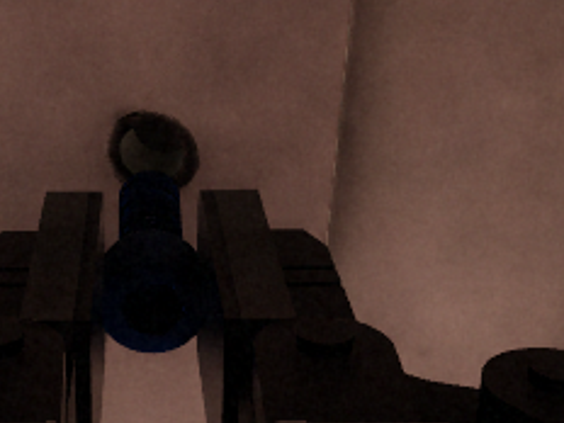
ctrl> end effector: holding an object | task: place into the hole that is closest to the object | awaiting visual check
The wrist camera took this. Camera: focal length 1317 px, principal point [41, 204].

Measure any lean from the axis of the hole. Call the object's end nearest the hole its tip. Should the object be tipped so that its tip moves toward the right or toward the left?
Its tip should move toward the right.

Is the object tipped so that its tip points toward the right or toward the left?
Its tip points toward the left.

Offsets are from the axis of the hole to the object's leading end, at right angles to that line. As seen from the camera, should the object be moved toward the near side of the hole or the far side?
near

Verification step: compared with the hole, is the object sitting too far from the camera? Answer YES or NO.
YES

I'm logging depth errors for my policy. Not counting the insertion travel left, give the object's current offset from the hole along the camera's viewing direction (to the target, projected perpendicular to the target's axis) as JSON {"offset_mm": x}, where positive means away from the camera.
{"offset_mm": 4}

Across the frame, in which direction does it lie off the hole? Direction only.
right

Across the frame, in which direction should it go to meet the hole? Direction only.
left

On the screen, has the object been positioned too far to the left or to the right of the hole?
It has been positioned too far to the right.
